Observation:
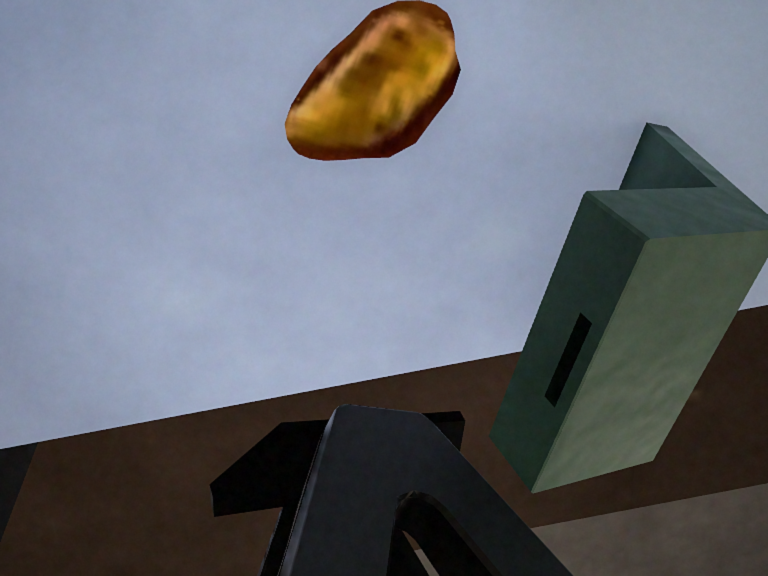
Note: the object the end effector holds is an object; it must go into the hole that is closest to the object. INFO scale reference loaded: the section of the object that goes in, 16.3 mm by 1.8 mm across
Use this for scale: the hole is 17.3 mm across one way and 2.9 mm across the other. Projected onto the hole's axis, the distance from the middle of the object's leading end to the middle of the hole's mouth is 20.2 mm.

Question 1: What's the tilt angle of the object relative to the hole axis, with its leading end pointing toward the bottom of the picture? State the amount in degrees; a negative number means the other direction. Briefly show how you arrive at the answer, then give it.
Leading end at (462, 439)
30 mm back along its center line: (268, 477)
If it were straight, that would be at (271, 481)
The difference has a component of 3.9 px toward the top of the picture
At about 7.85 px/mm, that's 3.9 / 7.85 = 0.5 mm
Its tail end leans asin(0.5 / 30) = 1° that way, so its leading end points toward the bottom of the picture
Answer: 1

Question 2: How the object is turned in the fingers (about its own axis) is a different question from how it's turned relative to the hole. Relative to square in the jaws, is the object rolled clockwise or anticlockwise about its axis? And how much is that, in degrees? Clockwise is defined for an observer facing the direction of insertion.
0°

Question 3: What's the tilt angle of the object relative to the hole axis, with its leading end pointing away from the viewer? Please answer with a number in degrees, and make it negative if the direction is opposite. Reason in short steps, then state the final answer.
If it were straight, the object would be seen about 57° from end-on
It's seen about 60° from end-on
Its tail end leans 60 - 57 = 3° away from the viewer, so its leading end points toward the viewer
Answer: -3

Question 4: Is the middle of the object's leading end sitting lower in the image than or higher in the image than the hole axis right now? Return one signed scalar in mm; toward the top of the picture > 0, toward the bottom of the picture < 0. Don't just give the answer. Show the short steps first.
Leading end at (462, 439), hole at (567, 361)
Gap along the axis ≈ 20.2 mm
Pushed straight in, it lands at (565, 417)
Its miss has a component of 54.7 px toward the bottom of the picture
Scale that way ≈ 6.33 px/mm
Offset = 54.7 / 6.33 = 8.6 mm
Answer: -8.6

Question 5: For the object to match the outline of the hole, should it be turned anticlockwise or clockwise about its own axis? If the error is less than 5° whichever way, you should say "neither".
Anticlockwise

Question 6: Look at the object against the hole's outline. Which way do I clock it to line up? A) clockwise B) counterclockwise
B

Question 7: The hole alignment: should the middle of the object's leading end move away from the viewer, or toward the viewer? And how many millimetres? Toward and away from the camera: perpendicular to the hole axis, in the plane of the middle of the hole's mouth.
3.5 mm toward

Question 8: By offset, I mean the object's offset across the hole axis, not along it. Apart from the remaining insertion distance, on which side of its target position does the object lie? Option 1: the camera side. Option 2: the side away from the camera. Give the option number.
2
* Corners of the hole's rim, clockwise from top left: (580, 312), (592, 323), (554, 407), (544, 396)
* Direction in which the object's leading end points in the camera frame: [0.89, -0.08, 0.44]
